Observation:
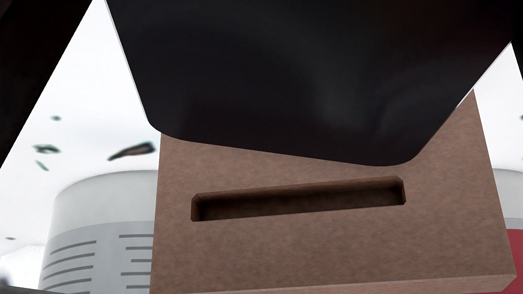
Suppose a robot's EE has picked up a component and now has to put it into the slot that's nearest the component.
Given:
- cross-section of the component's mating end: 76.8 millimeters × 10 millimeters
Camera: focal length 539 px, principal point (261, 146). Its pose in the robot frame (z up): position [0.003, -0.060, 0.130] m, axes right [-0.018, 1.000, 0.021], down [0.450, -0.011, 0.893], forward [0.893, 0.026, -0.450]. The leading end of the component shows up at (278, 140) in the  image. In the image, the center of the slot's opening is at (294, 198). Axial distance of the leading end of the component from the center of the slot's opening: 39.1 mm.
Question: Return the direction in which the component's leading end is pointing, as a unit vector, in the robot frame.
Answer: [1.00, -0.03, -0.07]
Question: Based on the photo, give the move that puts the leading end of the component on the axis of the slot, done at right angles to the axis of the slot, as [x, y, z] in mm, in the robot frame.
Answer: [0.1, -0.6, 4.0]
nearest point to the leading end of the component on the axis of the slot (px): (277, 152)
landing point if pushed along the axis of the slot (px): (295, 188)
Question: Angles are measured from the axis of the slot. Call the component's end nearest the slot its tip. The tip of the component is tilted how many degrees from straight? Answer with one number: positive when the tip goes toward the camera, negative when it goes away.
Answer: -8°
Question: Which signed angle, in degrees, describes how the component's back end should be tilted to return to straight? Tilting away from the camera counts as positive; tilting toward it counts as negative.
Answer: +8°
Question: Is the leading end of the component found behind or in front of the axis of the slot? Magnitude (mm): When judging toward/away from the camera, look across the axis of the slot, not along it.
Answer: behind, 3.7 mm
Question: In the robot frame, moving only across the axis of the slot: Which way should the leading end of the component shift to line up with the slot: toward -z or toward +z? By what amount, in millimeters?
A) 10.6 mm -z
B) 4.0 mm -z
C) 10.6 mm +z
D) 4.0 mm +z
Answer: D
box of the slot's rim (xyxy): [190, 174, 406, 222]
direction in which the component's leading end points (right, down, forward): [-0.05, 0.39, 0.92]
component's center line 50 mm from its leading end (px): (296, 48)
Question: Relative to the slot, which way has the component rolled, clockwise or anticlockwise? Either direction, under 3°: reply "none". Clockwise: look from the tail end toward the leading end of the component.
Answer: clockwise
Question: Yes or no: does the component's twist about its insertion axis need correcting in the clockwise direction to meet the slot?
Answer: No
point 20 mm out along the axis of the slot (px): (286, 177)
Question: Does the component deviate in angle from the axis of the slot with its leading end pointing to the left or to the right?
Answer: left
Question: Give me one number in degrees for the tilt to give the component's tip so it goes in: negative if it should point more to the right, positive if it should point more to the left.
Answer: -12°
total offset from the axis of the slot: 4.1 mm
